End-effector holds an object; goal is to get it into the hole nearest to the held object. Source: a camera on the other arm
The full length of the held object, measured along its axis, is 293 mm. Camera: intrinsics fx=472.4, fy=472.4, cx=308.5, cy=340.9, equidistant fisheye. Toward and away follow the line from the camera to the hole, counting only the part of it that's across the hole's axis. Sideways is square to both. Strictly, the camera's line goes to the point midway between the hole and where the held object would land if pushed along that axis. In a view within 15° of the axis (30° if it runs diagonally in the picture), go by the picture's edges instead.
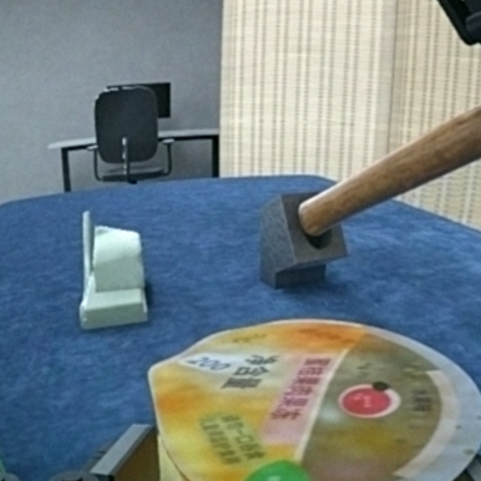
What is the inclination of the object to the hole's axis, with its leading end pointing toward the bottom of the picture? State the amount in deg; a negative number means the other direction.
1

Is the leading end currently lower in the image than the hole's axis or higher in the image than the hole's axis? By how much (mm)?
Higher, 8.8 mm

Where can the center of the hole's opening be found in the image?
(317, 228)

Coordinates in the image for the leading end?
(310, 219)

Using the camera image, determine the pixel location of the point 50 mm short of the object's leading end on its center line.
(348, 198)

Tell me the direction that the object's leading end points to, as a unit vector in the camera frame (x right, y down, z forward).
[-0.51, 0.07, 0.86]

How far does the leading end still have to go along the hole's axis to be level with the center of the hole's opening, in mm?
2.9 mm

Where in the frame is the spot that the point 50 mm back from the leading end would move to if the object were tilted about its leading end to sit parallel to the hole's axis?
(348, 199)

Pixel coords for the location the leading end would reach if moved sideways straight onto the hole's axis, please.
(319, 227)

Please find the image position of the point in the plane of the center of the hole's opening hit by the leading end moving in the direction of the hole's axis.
(308, 220)
